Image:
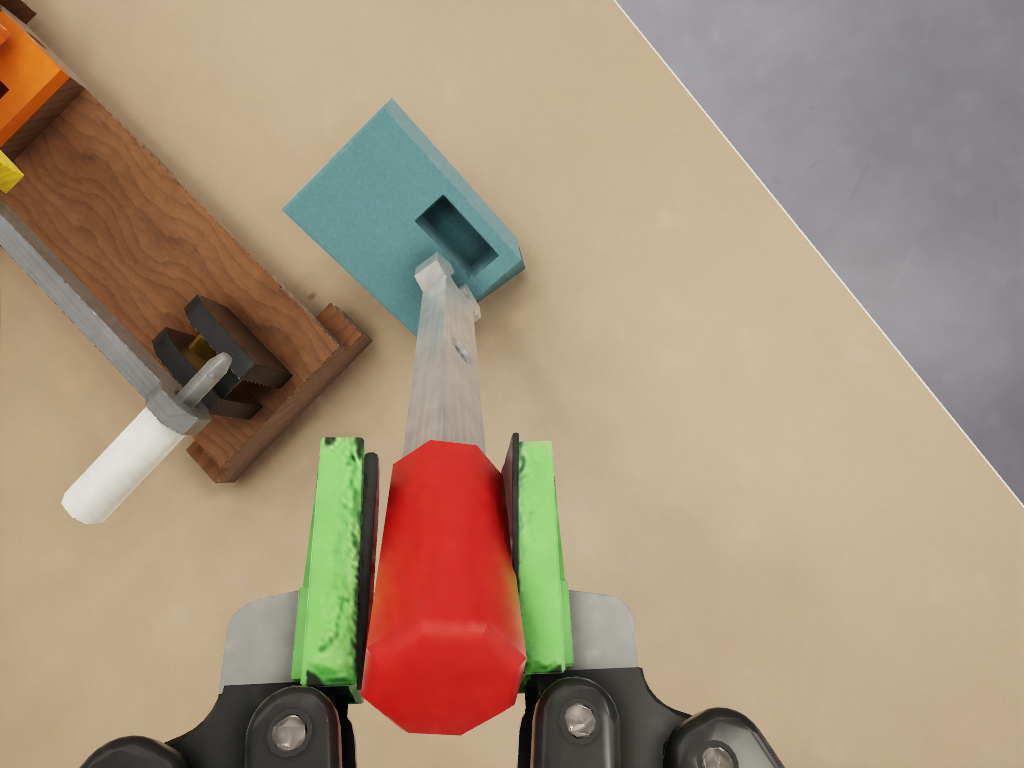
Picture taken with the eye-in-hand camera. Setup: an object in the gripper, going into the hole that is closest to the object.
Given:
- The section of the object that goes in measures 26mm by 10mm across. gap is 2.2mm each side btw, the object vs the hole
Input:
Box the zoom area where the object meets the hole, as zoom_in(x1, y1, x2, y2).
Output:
zoom_in(260, 80, 600, 420)
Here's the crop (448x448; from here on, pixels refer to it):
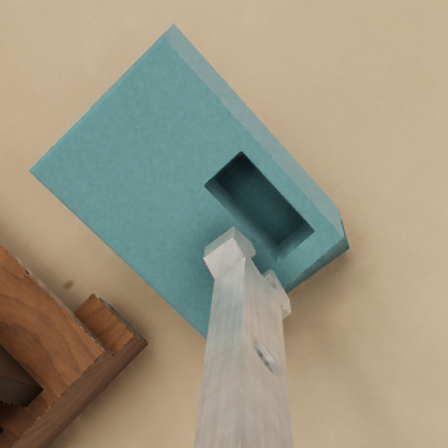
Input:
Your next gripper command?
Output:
Swing the object's back end 4 degrees away from the camera, pivoting on its leading end. Roll it 6 degrees counterclockwise, as seen from its back end. Move the object 0.0023 m right and 0.0159 m toward the camera. Then slide it straight in.
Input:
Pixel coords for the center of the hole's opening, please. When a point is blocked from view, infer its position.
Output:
[260, 208]
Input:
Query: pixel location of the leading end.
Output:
[248, 266]
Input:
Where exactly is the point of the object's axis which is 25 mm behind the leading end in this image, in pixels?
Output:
[247, 294]
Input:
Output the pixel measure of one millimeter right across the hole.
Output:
3.6
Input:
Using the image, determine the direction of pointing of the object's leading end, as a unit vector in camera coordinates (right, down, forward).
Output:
[-0.08, -0.43, 0.90]
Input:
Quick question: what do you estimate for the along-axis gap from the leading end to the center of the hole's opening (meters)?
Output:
0.0038
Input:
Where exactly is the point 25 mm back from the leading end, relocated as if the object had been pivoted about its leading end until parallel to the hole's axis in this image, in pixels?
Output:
[245, 300]
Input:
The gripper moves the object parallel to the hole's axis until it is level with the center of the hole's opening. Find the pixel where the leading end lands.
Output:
[248, 261]
